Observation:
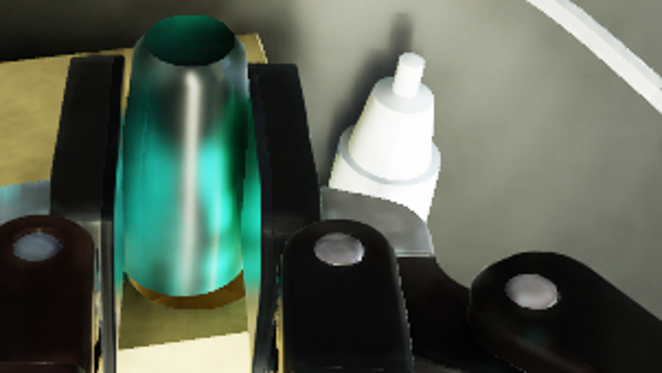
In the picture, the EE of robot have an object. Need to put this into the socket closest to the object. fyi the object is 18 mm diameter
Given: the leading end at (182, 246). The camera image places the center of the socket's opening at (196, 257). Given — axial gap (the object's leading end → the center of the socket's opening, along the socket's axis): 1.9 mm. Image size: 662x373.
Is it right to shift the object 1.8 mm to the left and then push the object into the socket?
Not yet. That move goes the wrong way. Move the object 1.8 mm to the right. Then push it straight in.
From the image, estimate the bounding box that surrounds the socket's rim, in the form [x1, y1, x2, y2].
[124, 208, 268, 310]
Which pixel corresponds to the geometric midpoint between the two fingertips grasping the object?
(185, 125)
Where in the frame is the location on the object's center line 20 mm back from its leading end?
(183, 130)
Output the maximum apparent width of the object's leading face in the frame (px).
132
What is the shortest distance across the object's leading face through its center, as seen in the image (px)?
94
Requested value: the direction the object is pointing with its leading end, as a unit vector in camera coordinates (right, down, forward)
[-0.01, 0.86, 0.51]
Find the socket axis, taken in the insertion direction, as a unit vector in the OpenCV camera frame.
[0.02, 0.87, 0.50]
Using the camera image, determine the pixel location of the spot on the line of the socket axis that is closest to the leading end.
(196, 246)
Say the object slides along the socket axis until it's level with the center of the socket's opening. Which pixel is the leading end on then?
(183, 257)
